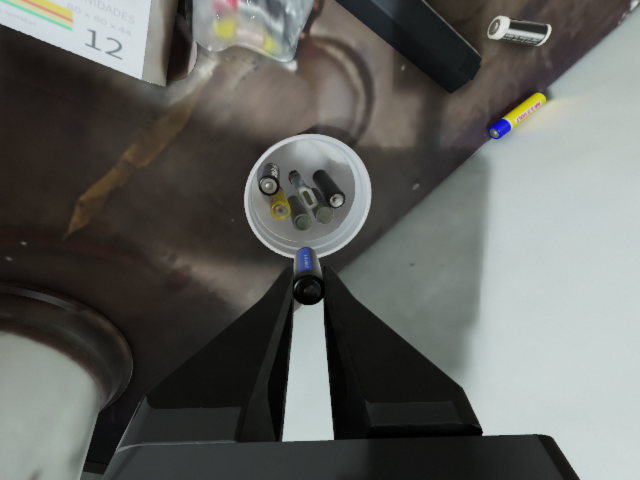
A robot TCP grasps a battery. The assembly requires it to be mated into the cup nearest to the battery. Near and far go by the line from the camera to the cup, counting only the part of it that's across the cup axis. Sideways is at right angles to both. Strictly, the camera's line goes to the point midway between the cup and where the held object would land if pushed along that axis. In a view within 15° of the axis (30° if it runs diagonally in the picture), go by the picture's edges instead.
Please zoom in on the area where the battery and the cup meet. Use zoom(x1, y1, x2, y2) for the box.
zoom(140, 80, 410, 350)
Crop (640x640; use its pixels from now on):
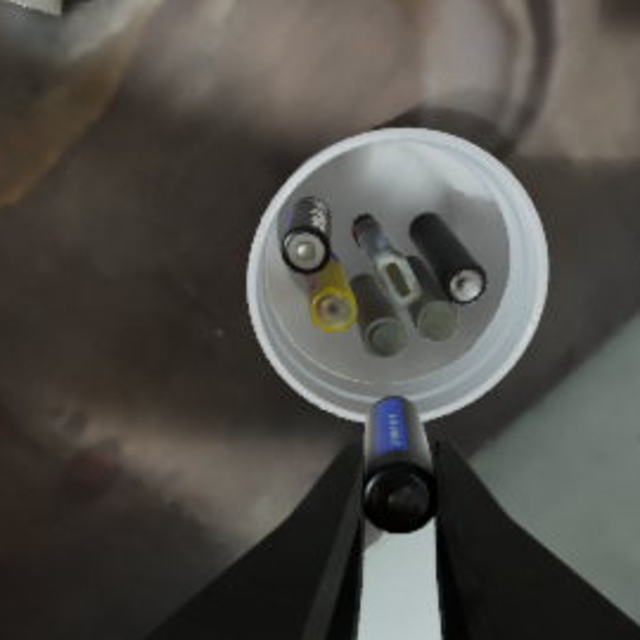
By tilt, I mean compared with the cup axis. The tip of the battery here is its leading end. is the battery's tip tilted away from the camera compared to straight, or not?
yes
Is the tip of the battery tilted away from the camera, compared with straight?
Yes
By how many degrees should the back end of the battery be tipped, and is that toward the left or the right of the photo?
2°, toward the right.
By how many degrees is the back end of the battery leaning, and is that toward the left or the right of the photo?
2°, toward the left.
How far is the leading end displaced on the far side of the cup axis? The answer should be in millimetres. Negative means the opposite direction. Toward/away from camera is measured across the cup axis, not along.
23
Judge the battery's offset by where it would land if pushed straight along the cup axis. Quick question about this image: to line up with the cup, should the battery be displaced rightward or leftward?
It should be displaced rightward.
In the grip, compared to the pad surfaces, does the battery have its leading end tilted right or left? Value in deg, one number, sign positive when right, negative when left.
-2
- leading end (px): (393, 421)
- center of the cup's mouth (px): (405, 292)
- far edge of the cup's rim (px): (454, 404)
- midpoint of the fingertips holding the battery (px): (400, 465)
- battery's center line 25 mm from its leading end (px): (396, 454)
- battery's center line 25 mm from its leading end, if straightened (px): (413, 477)
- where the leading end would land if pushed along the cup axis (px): (380, 386)
